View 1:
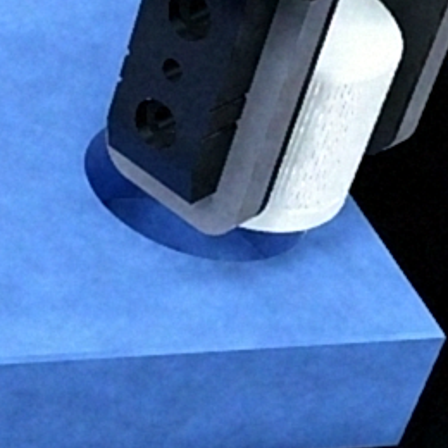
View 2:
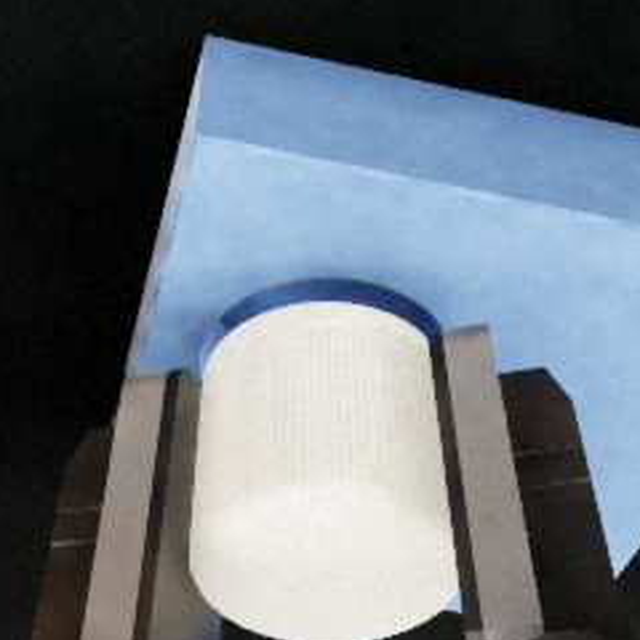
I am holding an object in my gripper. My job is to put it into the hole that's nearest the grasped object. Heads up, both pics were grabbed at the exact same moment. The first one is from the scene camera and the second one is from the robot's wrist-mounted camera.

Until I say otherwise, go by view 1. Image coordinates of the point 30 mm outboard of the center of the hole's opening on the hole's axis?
(261, 5)
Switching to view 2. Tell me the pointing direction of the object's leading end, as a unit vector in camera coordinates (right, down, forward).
[0.02, -0.63, 0.77]
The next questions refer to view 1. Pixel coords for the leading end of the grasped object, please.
(242, 163)
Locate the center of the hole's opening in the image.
(198, 185)
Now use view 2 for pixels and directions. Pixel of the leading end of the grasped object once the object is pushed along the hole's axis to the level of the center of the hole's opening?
(324, 337)
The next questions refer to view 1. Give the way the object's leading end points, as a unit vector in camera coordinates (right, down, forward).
[-0.27, 0.79, 0.55]
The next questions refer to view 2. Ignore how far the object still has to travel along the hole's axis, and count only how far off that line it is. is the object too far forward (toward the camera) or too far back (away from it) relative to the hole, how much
too far forward, 5.8 mm
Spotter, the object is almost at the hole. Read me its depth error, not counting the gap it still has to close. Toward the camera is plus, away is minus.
+5.8 mm
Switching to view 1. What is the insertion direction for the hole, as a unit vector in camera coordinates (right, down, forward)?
[-0.27, 0.79, 0.55]
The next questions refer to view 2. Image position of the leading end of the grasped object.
(324, 387)
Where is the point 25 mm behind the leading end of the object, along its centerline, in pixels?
(328, 573)
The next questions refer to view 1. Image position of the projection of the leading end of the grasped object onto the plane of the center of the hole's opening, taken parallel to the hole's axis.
(225, 210)
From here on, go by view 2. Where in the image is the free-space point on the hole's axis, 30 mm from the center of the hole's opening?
(329, 578)
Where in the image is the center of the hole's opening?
(326, 369)
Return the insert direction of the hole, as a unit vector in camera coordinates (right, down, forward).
[0.02, -0.64, 0.77]
